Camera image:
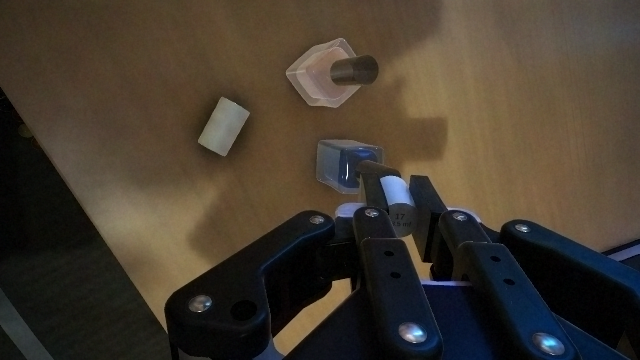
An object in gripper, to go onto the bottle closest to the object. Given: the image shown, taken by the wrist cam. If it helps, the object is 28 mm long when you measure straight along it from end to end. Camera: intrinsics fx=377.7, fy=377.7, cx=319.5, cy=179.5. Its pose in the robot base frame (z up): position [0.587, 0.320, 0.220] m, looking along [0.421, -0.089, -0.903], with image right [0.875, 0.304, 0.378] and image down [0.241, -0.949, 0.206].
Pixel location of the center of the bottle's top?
(390, 181)
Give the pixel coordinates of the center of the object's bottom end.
(389, 192)
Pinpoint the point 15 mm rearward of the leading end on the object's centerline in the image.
(394, 206)
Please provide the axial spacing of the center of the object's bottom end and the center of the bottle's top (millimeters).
7.0
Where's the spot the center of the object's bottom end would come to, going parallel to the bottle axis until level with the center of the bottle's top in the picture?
(382, 189)
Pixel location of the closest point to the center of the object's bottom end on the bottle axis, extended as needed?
(398, 184)
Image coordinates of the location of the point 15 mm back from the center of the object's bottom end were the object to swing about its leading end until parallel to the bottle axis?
(408, 200)
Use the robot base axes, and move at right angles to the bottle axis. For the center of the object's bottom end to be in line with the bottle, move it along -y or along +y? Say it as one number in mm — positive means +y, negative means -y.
4.9
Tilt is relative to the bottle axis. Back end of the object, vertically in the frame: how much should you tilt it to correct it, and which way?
19°, up
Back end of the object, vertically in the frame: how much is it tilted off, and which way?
19°, down
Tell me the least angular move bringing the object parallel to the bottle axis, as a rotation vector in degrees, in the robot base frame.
[-17, 19, 0]
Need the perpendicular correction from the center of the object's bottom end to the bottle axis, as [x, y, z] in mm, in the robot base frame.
[3.1, 4.9, 0.0]
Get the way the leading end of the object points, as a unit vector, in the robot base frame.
[0.32, 0.29, -0.90]
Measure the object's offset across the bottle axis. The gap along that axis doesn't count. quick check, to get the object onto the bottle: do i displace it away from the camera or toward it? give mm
away from the camera, 2.7 mm
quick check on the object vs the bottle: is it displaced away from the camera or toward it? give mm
toward the camera, 2.7 mm
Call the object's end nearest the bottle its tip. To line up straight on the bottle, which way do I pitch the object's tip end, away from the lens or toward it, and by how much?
Toward the lens, 18°
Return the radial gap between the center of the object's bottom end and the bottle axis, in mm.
5.8
